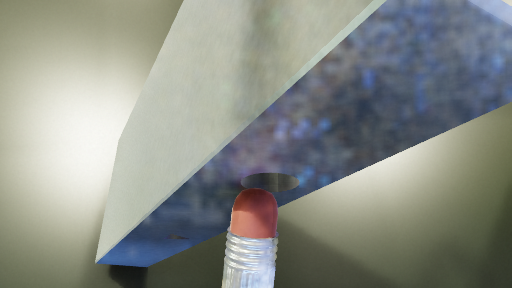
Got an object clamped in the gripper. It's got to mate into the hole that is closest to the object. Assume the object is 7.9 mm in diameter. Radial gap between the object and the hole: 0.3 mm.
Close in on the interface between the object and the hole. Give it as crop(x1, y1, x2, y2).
crop(190, 140, 320, 270)
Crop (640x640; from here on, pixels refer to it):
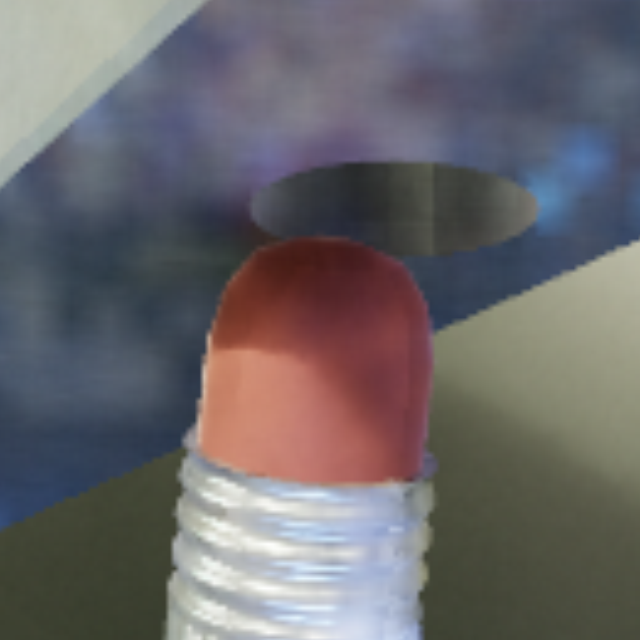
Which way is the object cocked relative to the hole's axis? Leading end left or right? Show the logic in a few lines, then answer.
Leading end at (332, 241)
10 mm back along its center line: (297, 577)
If it were straight, that would be at (327, 594)
The difference has a component of 34.1 px left
At about 35.4 px/mm, that's 34.1 / 35.4 = 1.0 mm
Its rear end leans asin(1.0 / 10) = 6° that way, so its leading end points right
Answer: Right
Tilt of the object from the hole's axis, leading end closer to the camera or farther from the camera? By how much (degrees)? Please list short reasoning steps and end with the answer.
If it were straight, the object would be seen about 72° from end-on
It's seen about 98° from end-on
Its rear end leans 98 - 72 = 26° farther from the camera, so its leading end points closer to the camera
Answer: Closer, 26°
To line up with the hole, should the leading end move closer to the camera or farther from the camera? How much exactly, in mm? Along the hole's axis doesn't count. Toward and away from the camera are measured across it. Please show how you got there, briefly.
Leading end at (332, 241), hole at (393, 212)
Gap along the axis ≈ 0.7 mm
Pushed straight in, it lands at (332, 217)
Its miss has a component of 5.7 px farther from the camera
Scale that way ≈ 11.3 px/mm
Offset = 5.7 / 11.3 = 0.5 mm
Answer: Closer, 0.5 mm
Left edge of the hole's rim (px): (249, 210)
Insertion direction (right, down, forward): [0.02, -0.90, 0.43]
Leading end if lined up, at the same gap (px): (393, 236)
